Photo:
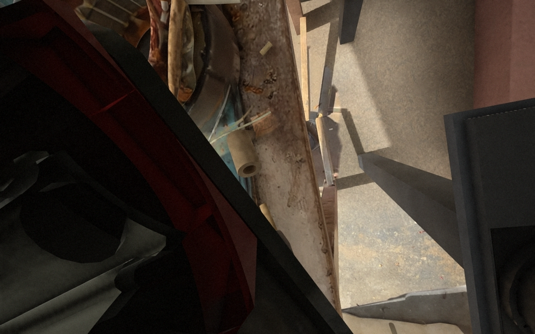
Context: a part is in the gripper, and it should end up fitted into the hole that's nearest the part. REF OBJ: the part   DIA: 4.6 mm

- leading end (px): (263,204)
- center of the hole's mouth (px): (249,169)
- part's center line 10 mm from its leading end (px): (269,220)
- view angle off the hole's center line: 56°
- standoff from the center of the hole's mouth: 27.5 mm
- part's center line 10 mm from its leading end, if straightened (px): (268,219)
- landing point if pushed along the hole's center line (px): (249,169)
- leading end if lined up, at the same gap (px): (263,204)

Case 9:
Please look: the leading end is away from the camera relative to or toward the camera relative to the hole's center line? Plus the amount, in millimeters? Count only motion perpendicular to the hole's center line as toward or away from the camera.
0.0 mm

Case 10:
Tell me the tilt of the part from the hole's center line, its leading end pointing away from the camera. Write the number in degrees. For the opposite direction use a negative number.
-7

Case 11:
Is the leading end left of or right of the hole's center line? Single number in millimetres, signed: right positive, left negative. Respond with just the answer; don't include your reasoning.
0.0
